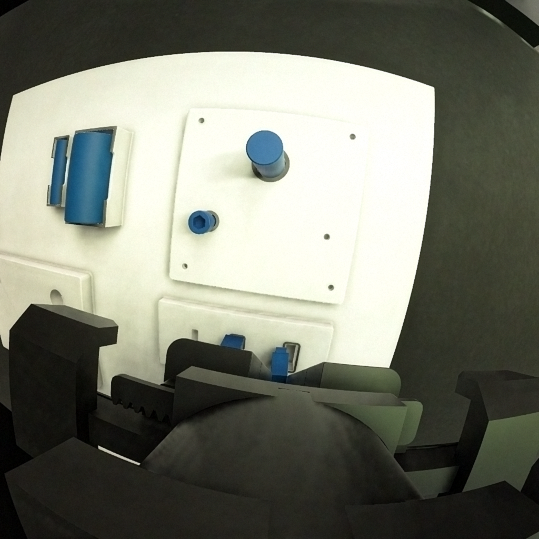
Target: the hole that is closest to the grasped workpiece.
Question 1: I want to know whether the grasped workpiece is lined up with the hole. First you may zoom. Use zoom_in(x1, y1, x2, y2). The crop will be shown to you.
zoom_in(240, 310, 340, 410)
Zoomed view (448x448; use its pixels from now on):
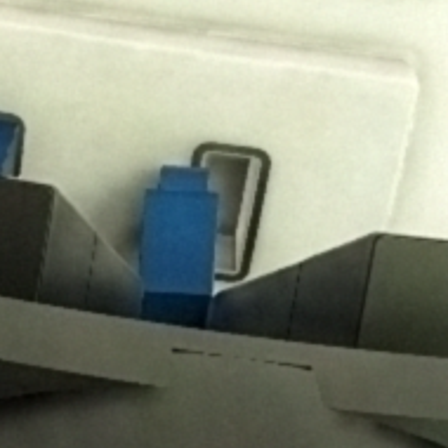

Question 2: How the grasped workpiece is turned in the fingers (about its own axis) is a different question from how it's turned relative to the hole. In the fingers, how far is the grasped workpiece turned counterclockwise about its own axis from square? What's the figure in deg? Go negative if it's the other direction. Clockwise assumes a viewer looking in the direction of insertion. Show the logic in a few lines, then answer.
Across its leading end, its midline runs from [159, 219] to [206, 222]
Square in the fingers, that would run from [160, 217] to [206, 224]
So it's rolled about 6° counterclockwise
=> 6

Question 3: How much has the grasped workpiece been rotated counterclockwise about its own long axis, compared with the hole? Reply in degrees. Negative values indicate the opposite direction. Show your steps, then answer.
Across its leading end, its midline runs from [159, 219] to [206, 222]
Matched to the hole, that would run from [160, 217] to [206, 224]
So it's rolled about 6° counterclockwise
=> 6
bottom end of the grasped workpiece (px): [183, 221]
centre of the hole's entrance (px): [221, 214]
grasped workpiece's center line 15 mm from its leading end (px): [177, 277]
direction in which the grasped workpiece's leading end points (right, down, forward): [0.09, -0.21, 0.97]
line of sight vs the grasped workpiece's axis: 31°
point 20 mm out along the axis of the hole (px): [220, 289]
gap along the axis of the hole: 2.9 mm
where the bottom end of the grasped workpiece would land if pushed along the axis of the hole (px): [183, 211]
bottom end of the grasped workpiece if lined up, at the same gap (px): [221, 224]
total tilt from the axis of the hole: 1°
